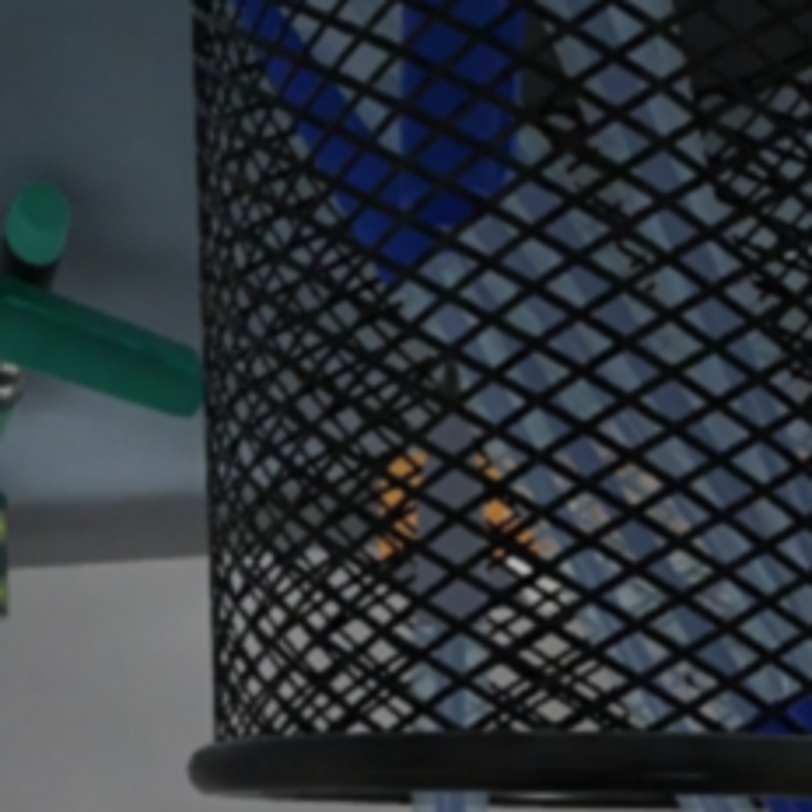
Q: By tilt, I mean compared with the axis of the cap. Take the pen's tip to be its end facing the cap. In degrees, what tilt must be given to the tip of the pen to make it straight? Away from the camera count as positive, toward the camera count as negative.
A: +7°

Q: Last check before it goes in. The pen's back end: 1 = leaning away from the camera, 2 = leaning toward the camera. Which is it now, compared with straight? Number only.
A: 1

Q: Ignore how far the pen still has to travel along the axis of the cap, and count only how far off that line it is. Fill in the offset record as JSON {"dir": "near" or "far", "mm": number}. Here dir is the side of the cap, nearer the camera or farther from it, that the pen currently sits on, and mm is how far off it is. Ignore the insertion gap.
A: {"dir": "near", "mm": 3.8}

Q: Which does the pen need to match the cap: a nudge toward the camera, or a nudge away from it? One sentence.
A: It needs a nudge away from the camera.
